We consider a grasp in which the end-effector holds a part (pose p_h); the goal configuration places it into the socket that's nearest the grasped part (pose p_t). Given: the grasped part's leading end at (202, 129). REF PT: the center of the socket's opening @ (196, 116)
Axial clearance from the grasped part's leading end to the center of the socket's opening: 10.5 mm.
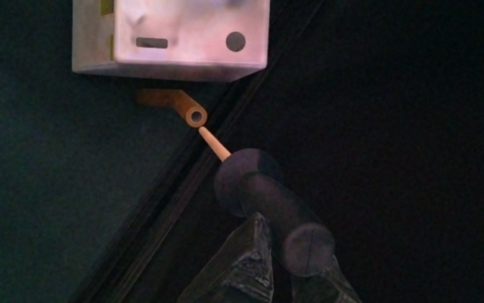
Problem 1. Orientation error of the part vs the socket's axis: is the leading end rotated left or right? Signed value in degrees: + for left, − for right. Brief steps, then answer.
Leading end at (202, 129)
50 mm back along its center line: (227, 159)
If it were straight, that would be at (229, 158)
The difference has a component of 2.0 px left
At about 2.5 px/mm, that's 2.0 / 2.5 = 0.8 mm
Its rear end leans asin(0.8 / 50) = 1° that way, so its leading end points right
Final answer: -1

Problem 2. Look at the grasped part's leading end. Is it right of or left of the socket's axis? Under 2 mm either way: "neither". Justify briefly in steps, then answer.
Leading end at (202, 129), socket at (196, 116)
Gap along the axis ≈ 10.5 mm
Pushed straight in, it lands at (197, 125)
Its miss has a component of 0.8 px right
Scale that way ≈ 1.99 px/mm
Offset = 0.8 / 1.99 = 0.4 mm
Final answer: neither

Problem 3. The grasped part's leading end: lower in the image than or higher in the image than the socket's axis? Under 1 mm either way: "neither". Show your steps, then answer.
Leading end at (202, 129), socket at (196, 116)
Gap along the axis ≈ 10.5 mm
Pushed straight in, it lands at (197, 125)
Its miss has a component of 8.6 px down in the image
Scale that way ≈ 1.99 px/mm
Offset = 8.6 / 1.99 = 4.3 mm
Final answer: lower

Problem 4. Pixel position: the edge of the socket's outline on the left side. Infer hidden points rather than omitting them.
(190, 117)

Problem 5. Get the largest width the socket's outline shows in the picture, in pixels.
11 px

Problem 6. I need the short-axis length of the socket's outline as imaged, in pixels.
11 px

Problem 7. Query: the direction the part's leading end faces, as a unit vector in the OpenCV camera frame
[-0.27, -0.26, 0.93]
